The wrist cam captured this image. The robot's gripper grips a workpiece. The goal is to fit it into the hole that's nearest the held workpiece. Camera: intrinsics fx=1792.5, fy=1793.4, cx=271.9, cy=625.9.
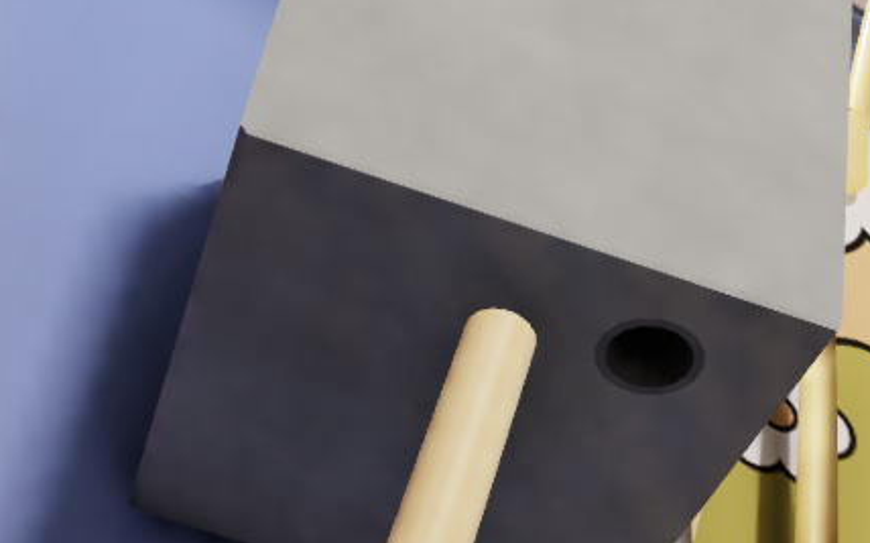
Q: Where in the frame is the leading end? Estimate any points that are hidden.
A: [502, 328]

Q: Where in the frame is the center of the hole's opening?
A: [649, 357]

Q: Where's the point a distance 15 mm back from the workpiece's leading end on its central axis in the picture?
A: [452, 478]

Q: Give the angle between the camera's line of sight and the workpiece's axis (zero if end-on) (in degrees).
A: 46°

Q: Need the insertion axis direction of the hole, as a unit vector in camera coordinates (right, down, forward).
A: [0.20, -0.81, 0.55]

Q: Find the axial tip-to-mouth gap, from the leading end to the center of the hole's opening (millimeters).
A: 11.0 mm

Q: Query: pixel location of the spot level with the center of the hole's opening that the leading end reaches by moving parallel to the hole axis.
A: [521, 226]

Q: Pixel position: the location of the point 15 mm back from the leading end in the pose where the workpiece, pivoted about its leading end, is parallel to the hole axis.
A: [475, 482]

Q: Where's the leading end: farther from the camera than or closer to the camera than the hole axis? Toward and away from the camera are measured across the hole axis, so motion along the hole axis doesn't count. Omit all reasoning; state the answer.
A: Closer

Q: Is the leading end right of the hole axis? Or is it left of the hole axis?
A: Left

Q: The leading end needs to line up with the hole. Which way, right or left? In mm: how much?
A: Right, 11.5 mm

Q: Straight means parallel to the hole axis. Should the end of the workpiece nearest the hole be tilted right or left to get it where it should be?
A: left
